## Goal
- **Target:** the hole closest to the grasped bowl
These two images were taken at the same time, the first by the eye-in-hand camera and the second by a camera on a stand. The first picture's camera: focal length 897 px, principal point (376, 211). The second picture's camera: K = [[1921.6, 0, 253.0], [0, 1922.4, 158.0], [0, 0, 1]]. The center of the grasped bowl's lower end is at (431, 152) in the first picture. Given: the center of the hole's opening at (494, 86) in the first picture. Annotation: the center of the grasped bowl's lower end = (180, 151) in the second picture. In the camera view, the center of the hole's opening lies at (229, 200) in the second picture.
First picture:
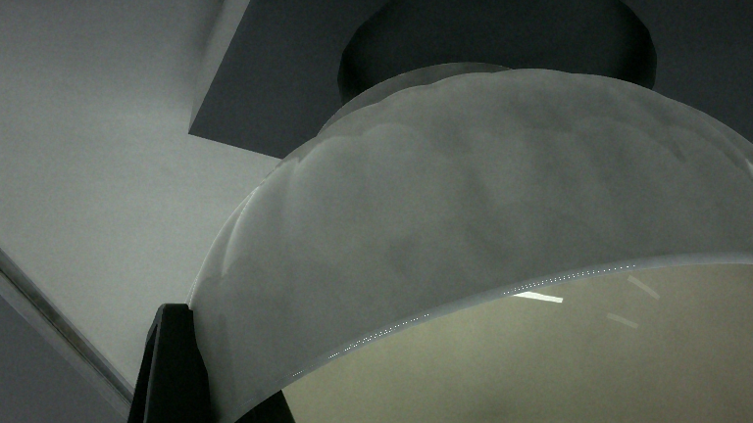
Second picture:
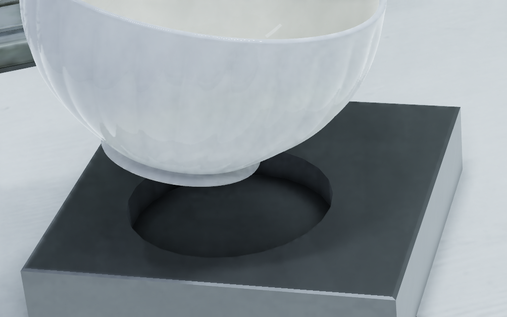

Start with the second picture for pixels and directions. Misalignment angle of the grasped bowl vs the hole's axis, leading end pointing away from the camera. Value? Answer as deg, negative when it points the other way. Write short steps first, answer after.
If it were straight, the grasped bowl would be seen about 60° from end-on
It's seen about 65° from end-on
Its back end leans 65 - 60 = 5° farther from the camera, so its leading end points closer to the camera
Final answer: -5

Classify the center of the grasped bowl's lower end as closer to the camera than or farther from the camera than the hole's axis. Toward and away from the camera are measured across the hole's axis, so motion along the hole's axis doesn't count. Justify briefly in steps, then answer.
The second picture: leading end at (180, 151), hole at (229, 200)
The first picture: leading end at (431, 152), hole at (494, 86)
Let g be the gap along the axis, d the offset away from the second picture's camera, and s the offset to the right in the second picture
s ≈ -14.7 mm
In the second picture it looks 18.4 mm out along the axis: 0.85 g + 0.52 d + 0.01 s = 18.4
In the first picture it looks 13.0 mm out along the axis: 0.78 g - 0.61 d + 0.14 s = 13.0
Solving: g = 20.7 mm, d = 1.8 mm
Final answer: Farther

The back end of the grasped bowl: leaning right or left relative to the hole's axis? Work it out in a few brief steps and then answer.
Leading end at (180, 151)
50 mm back along its center line: (200, 14)
If it were straight, that would be at (164, 19)
The difference has a component of 35.5 px right
At about 3.04 px/mm, that's 35.5 / 3.04 = 11.7 mm
Its back end leans asin(11.7 / 50) = 14° that way, so its leading end points left
Final answer: Right
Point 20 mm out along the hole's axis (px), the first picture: (497, 159)
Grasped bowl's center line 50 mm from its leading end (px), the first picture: (497, 363)
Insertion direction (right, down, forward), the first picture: [0.03, -0.86, 0.52]
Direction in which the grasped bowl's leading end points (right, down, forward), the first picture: [-0.21, -0.81, 0.55]
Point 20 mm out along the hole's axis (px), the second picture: (224, 150)
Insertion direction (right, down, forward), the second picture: [0.08, 0.86, 0.51]
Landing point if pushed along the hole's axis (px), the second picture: (186, 202)
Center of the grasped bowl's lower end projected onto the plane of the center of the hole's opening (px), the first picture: (431, 77)

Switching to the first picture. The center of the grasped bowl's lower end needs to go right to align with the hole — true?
Yes

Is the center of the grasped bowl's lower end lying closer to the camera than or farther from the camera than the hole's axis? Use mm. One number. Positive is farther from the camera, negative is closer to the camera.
-4.3

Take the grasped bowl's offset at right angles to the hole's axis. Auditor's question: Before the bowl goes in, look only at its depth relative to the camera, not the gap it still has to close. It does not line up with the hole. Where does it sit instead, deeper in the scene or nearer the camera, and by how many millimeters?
Nearer the camera, 4.3 mm
